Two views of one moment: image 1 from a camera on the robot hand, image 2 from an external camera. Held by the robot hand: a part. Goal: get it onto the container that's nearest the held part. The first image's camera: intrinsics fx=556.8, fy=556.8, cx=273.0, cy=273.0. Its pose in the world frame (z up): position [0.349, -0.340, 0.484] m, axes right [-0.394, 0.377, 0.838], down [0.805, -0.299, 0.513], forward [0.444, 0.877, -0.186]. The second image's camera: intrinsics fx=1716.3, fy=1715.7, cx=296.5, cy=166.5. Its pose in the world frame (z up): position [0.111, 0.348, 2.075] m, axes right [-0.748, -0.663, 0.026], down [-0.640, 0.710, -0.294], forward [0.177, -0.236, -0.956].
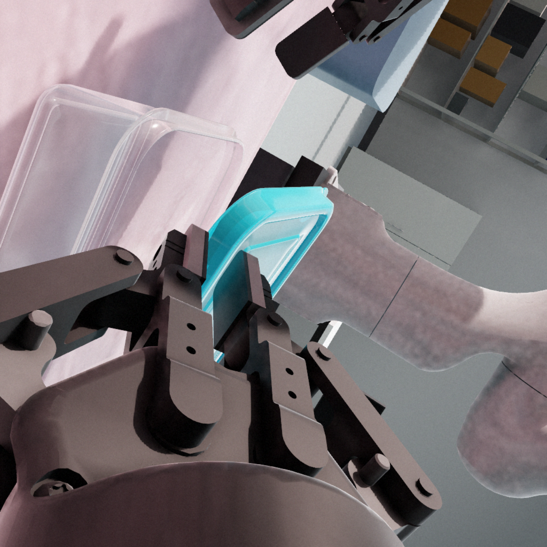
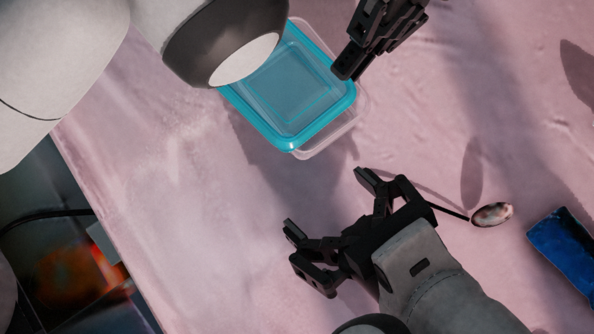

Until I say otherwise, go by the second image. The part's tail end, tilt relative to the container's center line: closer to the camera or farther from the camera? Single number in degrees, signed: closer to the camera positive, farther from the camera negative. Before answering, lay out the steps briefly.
Leading end at x=278, y=78
10 mm back along its center line: x=278, y=74
If it were straight, that would be at x=278, y=75
The difference has a component of 1.5 px farther from the camera
At about 0.92 px/mm, that's 1.5 / 0.92 = 1.6 mm
Its tail end leans asin(1.6 / 10) = 9° that way, so its leading end points closer to the camera
So: -9
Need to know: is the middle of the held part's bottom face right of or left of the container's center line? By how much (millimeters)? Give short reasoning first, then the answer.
Leading end at x=278, y=78, container at x=299, y=83
Gap along the axis ≈ 28.0 mm
Pushed straight on, it lands at x=277, y=88
Its miss has a component of 21.2 px left
Scale that way ≈ 0.96 px/mm
Offset = 21.2 / 0.96 = 22.1 mm
So: Left, 22.1 mm
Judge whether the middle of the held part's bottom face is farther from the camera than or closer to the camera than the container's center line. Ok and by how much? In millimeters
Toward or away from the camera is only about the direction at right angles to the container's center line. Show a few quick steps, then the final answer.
The second image: leading end at x=278, y=78, container at x=299, y=83
The first image: leading end at x=211, y=308, container at x=151, y=268
Let g be the gap along the axis, d the offset away from the second image's camera, and s the offset to the right in the second image
s ≈ -22.1 mm
In the second image it looks 3.2 mm out along the axis: 0.34 g + 0.94 d + 0.02 s = 3.2
In the first image it looks 34.4 mm out along the axis: 0.93 g - 0.12 d - 0.35 s = 34.4
Solving: g = 27.9 mm, d = -6.2 mm
So: Closer, 6.2 mm
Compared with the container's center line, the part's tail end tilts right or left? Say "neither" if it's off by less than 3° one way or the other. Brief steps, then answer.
Leading end at x=278, y=78
10 mm back along its center line: x=278, y=74
If it were straight, that would be at x=278, y=75
The difference has a component of 0.3 px left
At about 0.98 px/mm, that's 0.3 / 0.98 = 0.3 mm
Its tail end leans asin(0.3 / 10) = 2° that way, so its leading end points right
So: neither
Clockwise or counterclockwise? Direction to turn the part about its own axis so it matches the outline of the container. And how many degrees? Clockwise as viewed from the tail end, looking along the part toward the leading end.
Clockwise, 4°
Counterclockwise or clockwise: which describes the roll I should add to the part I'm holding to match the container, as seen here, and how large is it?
Clockwise, 4°.
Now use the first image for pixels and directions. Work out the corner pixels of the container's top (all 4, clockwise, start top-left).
x=155, y=119, x=253, y=142, x=148, y=355, x=22, y=426
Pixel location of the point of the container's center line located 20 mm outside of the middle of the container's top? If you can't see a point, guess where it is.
x=187, y=290
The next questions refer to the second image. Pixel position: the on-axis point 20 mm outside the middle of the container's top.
x=299, y=77
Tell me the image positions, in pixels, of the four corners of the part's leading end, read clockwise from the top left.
x=191, y=64, x=271, y=3, x=365, y=93, x=285, y=157
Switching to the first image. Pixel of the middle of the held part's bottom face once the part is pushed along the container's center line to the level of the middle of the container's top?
x=164, y=278
